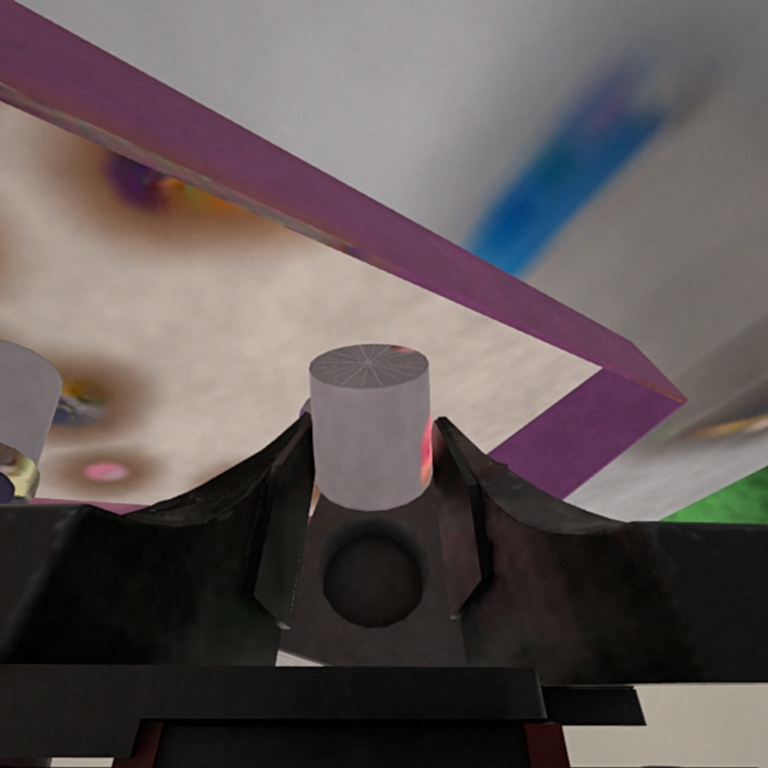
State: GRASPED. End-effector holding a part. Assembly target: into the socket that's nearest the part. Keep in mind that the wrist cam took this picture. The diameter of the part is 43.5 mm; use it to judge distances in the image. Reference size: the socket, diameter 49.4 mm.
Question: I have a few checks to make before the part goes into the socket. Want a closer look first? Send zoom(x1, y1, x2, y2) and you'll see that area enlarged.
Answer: zoom(140, 270, 570, 700)
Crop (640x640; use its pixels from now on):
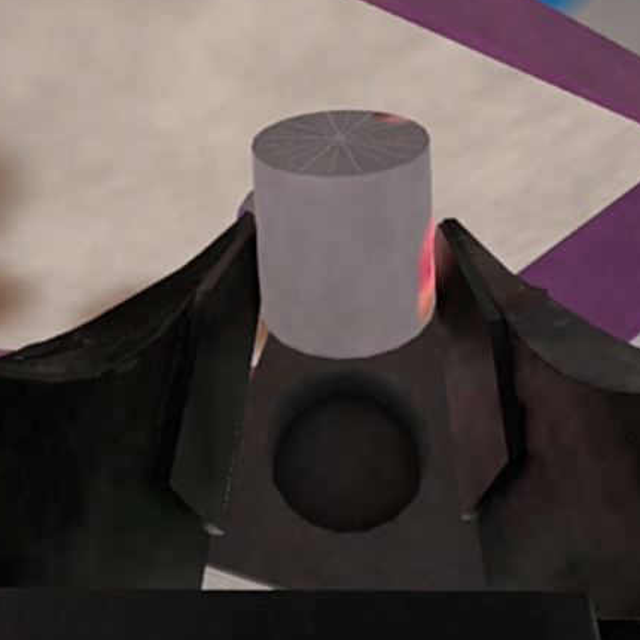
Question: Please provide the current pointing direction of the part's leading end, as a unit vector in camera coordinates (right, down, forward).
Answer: [0.03, 0.91, 0.41]
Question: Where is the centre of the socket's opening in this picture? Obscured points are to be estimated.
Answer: (348, 439)
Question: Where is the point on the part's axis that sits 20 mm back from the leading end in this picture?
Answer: (345, 230)
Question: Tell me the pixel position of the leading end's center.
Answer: (348, 298)
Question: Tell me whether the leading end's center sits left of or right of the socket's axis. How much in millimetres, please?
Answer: 2.7 mm left
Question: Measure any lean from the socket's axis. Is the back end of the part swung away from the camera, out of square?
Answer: Yes
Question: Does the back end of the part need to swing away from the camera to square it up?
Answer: No
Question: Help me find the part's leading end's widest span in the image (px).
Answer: 174
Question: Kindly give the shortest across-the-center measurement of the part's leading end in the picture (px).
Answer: 105
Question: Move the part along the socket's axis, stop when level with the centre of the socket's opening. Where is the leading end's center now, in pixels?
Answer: (343, 387)
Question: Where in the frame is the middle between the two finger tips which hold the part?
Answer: (347, 212)
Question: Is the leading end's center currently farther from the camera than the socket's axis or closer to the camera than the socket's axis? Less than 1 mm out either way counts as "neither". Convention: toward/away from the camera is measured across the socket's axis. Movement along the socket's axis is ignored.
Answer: farther
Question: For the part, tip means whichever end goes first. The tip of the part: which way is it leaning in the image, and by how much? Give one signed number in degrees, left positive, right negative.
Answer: -5°
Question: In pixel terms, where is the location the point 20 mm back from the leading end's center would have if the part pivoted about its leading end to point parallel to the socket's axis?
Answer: (350, 253)
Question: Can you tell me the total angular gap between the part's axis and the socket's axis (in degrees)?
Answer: 23
